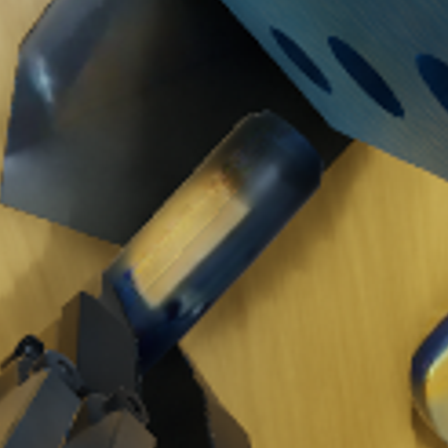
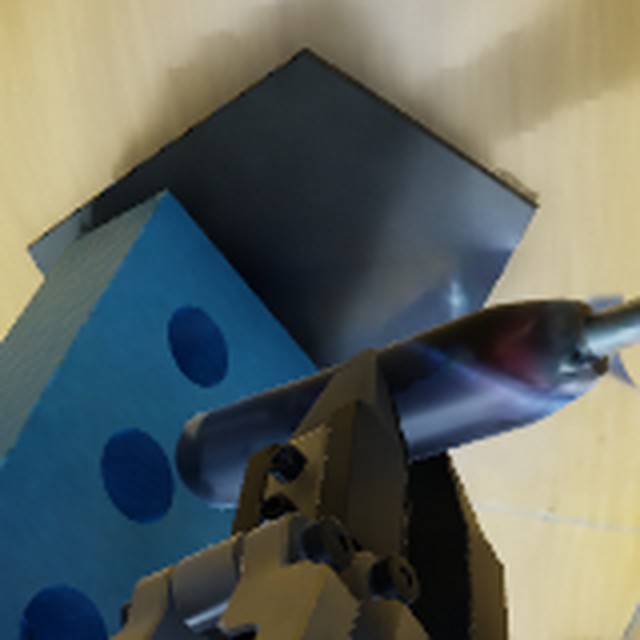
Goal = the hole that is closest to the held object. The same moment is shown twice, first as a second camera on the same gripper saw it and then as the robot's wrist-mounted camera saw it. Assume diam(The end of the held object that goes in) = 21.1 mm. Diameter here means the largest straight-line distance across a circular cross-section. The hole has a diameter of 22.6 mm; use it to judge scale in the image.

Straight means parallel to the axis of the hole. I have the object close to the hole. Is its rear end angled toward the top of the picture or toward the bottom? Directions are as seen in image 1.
Bottom
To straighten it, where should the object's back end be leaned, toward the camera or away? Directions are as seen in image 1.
It should be leaned away from the camera.
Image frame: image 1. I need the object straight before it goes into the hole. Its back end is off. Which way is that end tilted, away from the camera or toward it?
Toward the camera.
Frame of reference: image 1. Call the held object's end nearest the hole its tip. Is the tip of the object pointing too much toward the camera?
No
